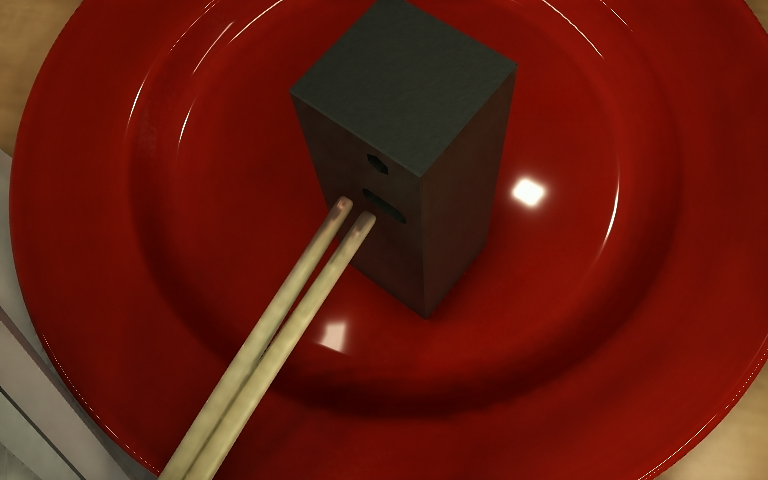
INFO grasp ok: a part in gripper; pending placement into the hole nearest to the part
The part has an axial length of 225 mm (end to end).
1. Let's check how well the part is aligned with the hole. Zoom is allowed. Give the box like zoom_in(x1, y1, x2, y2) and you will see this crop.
zoom_in(230, 130, 440, 340)
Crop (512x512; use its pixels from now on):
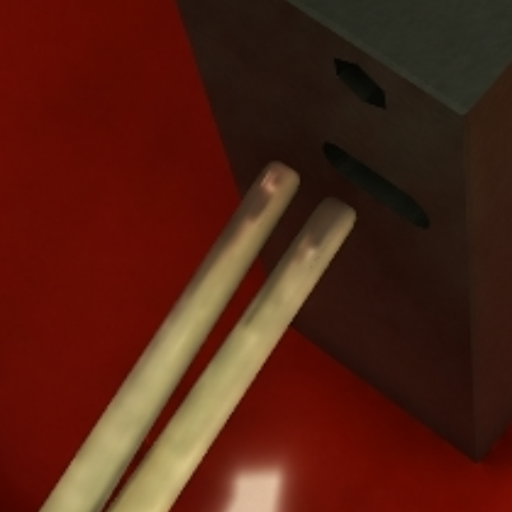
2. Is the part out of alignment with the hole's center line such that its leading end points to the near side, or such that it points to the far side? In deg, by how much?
16° to the near side
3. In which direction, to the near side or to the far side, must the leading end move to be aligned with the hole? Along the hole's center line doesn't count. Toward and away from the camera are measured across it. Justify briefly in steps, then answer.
Leading end at (316, 184), hole at (375, 185)
Gap along the axis ≈ 3.0 mm
Pushed straight in, it lands at (335, 162)
Its miss has a component of 9.0 px to the far side
Scale that way ≈ 3.22 px/mm
Offset = 9.0 / 3.22 = 2.8 mm
Answer: near side
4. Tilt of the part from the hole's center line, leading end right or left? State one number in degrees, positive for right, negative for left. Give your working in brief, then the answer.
Leading end at (316, 184)
30 mm back along its center line: (147, 445)
If it were straight, that would be at (108, 420)
The difference has a component of 45.6 px right
At about 10.64 px/mm, that's 45.6 / 10.64 = 4.3 mm
Its tail end leans asin(4.3 / 30) = 8° that way, so its leading end points left
Answer: -8
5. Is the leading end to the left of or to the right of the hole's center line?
left
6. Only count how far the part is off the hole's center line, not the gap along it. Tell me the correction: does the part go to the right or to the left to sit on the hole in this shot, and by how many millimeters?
To the right, 4.4 millimeters
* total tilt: 18°
